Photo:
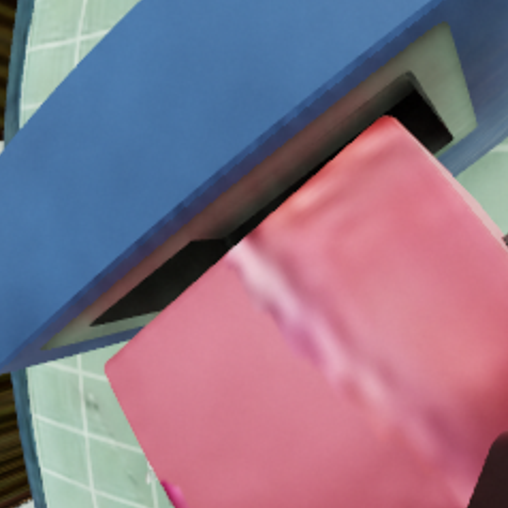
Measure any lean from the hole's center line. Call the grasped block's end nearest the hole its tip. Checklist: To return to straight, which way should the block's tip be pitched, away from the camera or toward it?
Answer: The tip should be pitched 11° toward the camera.
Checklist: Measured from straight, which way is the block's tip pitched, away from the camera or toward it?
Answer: The tip is pitched 11° away from the camera.
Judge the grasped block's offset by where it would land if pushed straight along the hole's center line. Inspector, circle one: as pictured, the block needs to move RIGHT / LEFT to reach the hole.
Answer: Right
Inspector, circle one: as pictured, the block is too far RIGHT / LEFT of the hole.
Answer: Left
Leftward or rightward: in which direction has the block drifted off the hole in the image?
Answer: Leftward
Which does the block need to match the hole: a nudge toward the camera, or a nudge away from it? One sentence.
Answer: It needs a nudge toward the camera.
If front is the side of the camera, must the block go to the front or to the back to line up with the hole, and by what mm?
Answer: To the front, 3.7 mm.
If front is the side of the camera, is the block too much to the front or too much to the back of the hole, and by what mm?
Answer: Too much to the back, 3.7 mm.
